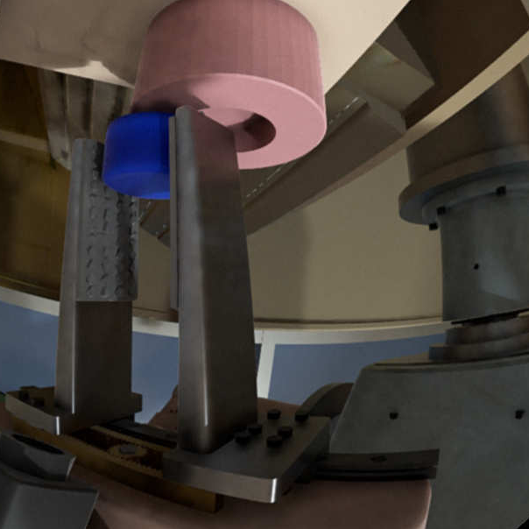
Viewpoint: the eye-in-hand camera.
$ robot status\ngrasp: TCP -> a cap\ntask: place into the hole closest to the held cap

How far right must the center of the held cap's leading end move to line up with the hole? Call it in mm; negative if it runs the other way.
22.2

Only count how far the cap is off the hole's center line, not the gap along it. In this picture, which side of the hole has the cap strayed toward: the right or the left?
It has strayed toward the left.

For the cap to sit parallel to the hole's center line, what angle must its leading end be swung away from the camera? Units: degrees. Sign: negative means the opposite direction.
1

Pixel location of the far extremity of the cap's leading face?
(157, 153)

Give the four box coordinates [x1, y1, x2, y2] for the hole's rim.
[178, 107, 276, 152]

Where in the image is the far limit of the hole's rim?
(221, 152)

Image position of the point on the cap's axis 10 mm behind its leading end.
(154, 164)

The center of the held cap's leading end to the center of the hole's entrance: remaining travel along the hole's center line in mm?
5.5 mm

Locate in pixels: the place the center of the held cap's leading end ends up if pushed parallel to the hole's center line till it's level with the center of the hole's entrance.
(159, 119)

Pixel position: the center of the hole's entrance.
(226, 132)

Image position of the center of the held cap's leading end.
(156, 135)

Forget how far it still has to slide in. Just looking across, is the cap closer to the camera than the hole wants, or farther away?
closer

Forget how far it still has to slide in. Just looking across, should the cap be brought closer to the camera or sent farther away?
farther away

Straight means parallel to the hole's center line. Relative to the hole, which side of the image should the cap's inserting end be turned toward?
Right

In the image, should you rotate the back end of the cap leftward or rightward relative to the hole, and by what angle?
Leftward, 6°
